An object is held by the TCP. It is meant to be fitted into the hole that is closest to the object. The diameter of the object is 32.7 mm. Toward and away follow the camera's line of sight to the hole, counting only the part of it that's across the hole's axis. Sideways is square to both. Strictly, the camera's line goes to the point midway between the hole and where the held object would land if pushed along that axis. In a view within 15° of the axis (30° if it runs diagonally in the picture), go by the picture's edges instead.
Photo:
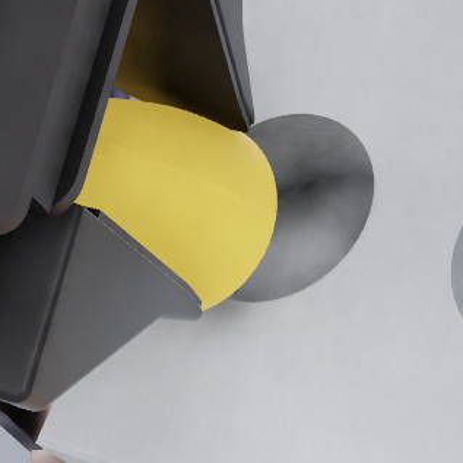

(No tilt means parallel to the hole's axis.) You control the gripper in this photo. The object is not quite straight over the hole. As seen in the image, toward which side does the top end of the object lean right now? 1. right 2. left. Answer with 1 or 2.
2
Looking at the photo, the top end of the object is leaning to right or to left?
left
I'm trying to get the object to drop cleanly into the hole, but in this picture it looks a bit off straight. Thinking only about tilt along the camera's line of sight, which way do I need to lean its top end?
Away from the camera
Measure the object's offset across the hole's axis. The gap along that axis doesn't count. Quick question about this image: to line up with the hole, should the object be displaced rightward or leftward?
It should be displaced rightward.
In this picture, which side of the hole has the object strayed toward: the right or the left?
It has strayed toward the left.
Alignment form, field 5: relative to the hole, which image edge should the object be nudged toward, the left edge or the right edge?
Right edge
